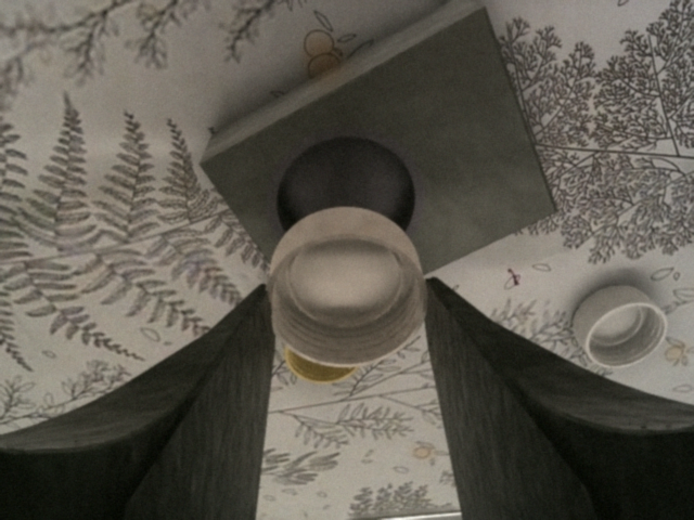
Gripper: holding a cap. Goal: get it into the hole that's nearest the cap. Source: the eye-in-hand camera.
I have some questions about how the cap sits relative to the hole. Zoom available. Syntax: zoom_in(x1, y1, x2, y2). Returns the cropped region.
zoom_in(150, 60, 510, 420)
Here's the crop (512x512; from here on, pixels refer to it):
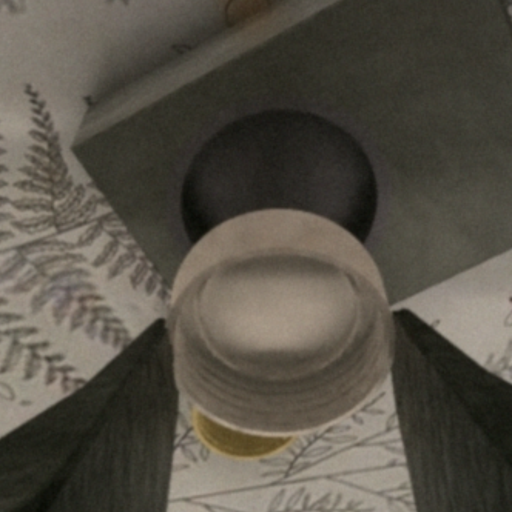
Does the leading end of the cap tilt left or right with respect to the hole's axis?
right
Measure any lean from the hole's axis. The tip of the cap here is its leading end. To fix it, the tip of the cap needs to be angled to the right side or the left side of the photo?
It needs to be angled to the left side.
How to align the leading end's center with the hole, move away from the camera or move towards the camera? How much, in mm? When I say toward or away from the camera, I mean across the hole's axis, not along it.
9.7 mm towards
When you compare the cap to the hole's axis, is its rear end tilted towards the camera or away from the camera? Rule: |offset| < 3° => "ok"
ok
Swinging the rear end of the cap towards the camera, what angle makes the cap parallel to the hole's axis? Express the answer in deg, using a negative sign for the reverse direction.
0
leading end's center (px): (277, 299)
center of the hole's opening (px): (280, 205)
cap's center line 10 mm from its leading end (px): (279, 328)
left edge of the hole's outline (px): (182, 221)
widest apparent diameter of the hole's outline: 197 px
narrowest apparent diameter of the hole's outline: 179 px
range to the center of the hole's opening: 16.5 cm
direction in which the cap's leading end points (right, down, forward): [-0.02, -0.52, 0.86]
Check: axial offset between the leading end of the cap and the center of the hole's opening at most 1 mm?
no
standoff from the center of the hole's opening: 21.0 mm
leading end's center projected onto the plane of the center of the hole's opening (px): (270, 248)
